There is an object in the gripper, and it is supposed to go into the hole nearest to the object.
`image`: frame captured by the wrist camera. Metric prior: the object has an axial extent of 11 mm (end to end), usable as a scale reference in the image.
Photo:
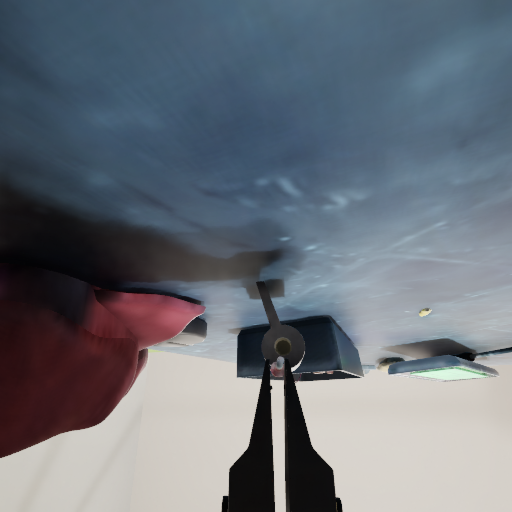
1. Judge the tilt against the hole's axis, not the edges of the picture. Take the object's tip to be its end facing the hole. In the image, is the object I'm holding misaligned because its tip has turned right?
No

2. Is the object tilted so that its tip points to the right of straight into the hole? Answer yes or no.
no

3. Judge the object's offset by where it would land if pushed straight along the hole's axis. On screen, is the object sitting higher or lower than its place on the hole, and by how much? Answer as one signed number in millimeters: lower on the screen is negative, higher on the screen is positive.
-9 mm

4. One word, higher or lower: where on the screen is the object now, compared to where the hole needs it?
lower

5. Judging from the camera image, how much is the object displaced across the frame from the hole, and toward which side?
2 mm toward the left

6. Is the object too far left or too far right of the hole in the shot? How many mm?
Left, 2 mm

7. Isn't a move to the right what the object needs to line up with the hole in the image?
Yes

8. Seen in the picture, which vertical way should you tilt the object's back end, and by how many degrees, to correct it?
Down, 17.5°

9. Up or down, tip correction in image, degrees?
Up 17.5°

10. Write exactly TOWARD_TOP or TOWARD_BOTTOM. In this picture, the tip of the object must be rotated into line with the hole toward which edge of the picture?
TOWARD_TOP
